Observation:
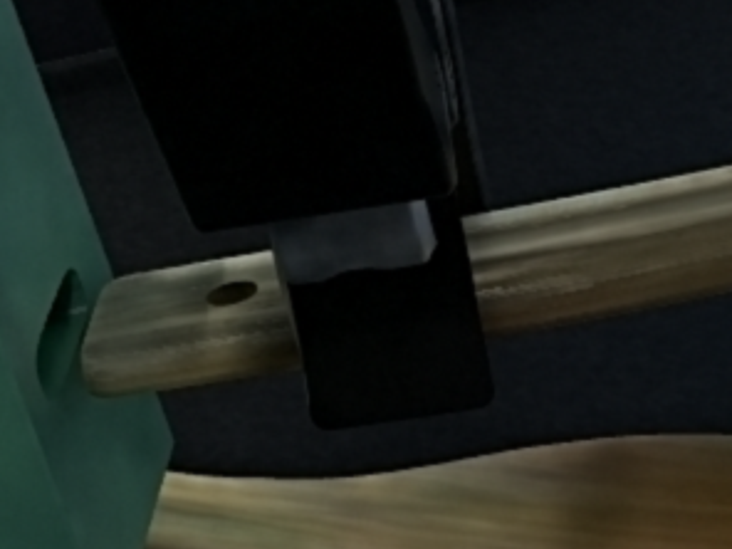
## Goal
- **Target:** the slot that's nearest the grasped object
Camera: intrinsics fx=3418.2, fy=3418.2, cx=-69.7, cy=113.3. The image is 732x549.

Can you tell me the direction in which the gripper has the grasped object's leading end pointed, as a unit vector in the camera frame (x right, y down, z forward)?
[-0.93, 0.23, 0.30]
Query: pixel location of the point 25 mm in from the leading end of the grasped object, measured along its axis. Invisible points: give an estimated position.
(294, 295)
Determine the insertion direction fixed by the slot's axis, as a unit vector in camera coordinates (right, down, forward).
[-0.92, 0.24, 0.32]
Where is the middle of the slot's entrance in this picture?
(61, 332)
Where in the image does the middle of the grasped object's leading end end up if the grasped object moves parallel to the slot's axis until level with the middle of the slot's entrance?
(75, 344)
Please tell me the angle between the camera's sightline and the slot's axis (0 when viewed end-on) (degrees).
73
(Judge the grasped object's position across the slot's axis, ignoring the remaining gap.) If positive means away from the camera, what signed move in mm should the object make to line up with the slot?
-4.4 mm
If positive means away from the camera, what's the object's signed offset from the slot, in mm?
+4.4 mm
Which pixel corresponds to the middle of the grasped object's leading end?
(96, 339)
